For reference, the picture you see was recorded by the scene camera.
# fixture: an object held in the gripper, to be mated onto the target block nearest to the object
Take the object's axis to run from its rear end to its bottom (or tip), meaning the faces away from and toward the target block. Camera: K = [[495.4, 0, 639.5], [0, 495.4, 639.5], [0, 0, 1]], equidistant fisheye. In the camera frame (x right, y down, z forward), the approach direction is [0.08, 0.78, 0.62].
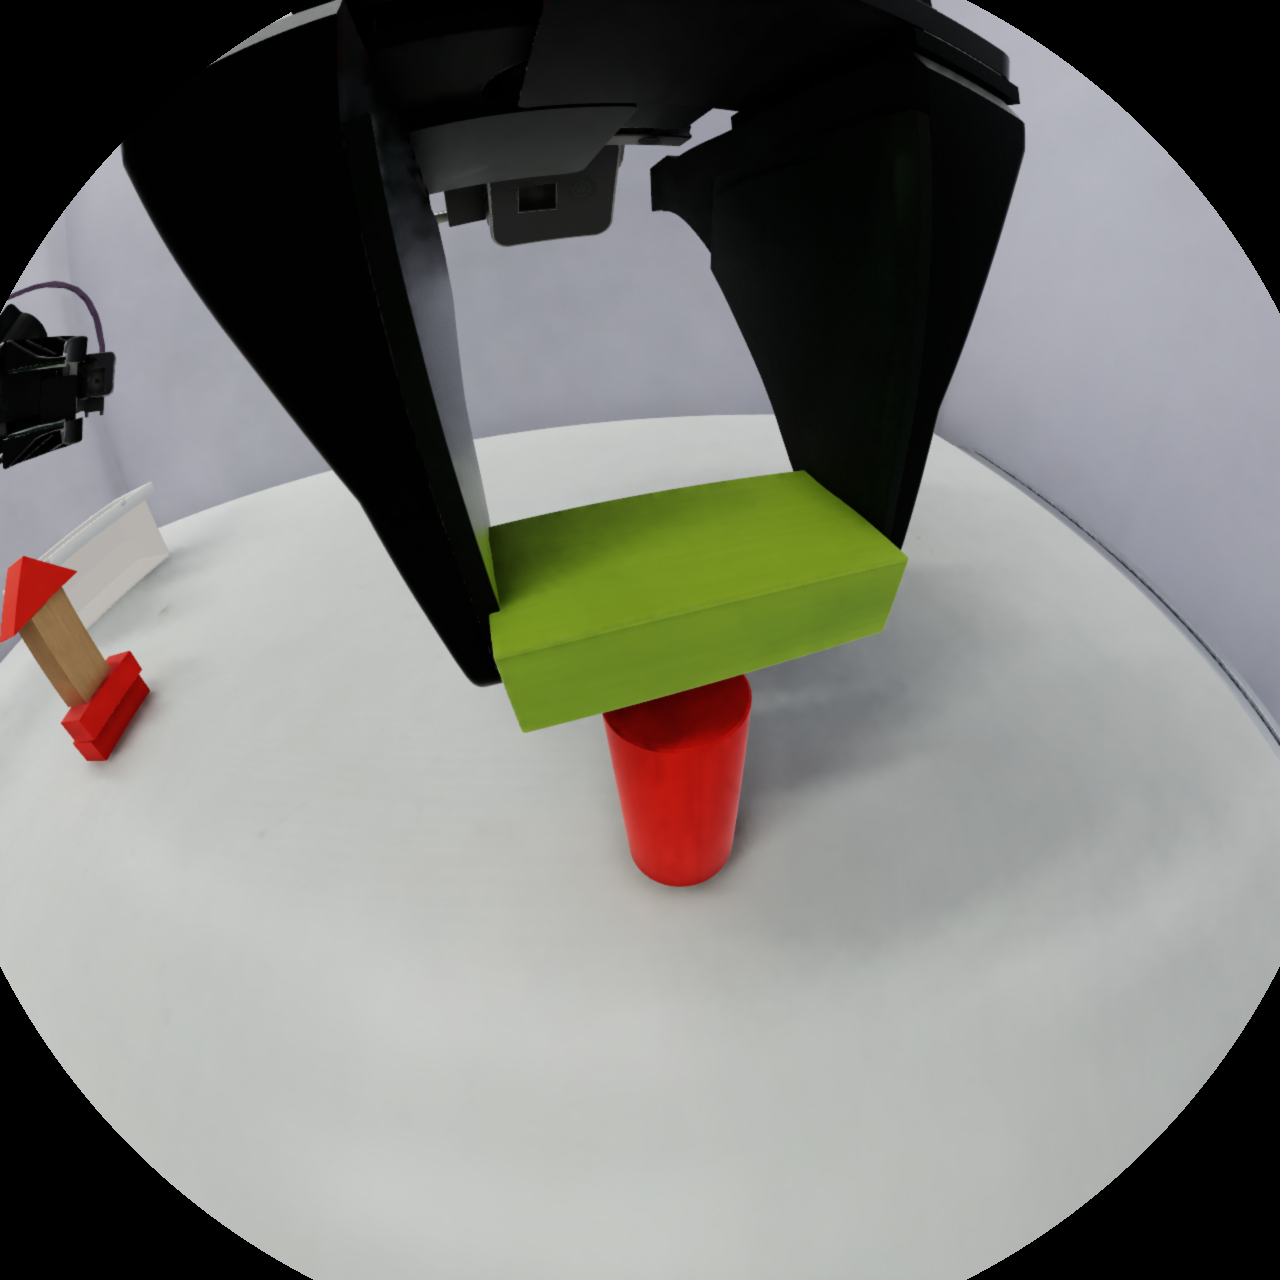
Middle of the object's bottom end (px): (688,614)
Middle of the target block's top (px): (675,691)
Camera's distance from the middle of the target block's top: 8.0 cm
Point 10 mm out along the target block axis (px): (673,643)
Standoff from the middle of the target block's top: 15.8 mm
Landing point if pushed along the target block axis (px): (689,695)
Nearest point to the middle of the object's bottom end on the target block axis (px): (672,611)
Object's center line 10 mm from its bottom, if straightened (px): (686,551)
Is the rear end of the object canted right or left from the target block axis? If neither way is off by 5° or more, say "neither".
neither
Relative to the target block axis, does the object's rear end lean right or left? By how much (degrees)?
2° right
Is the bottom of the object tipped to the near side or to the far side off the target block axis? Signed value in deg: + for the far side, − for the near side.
6
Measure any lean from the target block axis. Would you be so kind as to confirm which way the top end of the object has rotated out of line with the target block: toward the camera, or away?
Toward
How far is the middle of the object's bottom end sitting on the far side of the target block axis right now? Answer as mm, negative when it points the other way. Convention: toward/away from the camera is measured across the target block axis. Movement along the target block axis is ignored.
-0.9
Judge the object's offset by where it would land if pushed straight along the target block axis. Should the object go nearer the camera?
No
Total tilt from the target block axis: 6°
